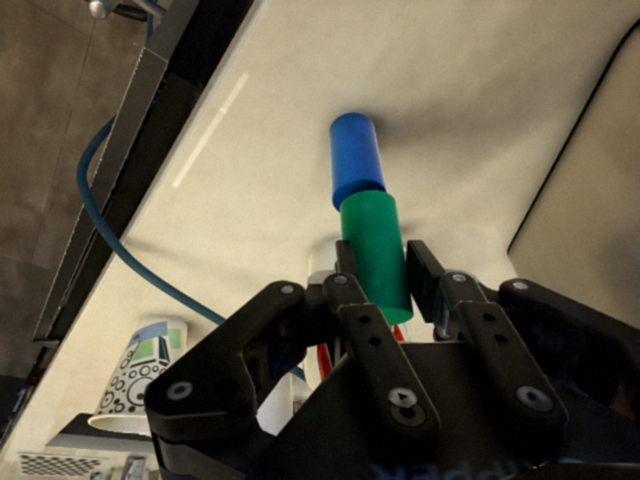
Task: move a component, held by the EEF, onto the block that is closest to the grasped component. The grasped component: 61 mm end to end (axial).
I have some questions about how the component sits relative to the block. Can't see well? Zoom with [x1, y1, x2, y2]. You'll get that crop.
[300, 140, 480, 320]
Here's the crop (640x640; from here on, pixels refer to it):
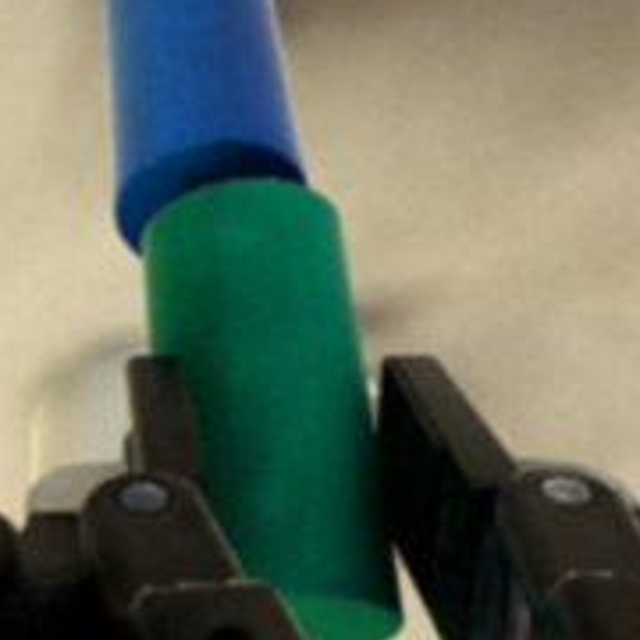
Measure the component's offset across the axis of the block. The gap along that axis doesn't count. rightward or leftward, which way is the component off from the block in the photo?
rightward
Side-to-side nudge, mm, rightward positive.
-3.8 mm
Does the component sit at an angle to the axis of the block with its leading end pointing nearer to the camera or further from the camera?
Nearer
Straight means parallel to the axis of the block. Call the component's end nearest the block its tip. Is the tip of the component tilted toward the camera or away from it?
toward
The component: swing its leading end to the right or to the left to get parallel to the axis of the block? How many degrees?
Left, 1.1 deg
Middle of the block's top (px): (212, 212)
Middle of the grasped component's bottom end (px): (240, 235)
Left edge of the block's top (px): (114, 226)
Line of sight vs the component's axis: 56.7 deg
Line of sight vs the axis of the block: 45.8 deg
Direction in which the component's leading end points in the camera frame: [-0.03, -0.88, 0.48]
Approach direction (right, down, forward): [-0.02, -0.79, 0.62]
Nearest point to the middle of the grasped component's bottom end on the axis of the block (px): (215, 238)
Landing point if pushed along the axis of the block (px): (237, 210)
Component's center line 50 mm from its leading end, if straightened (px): (281, 527)
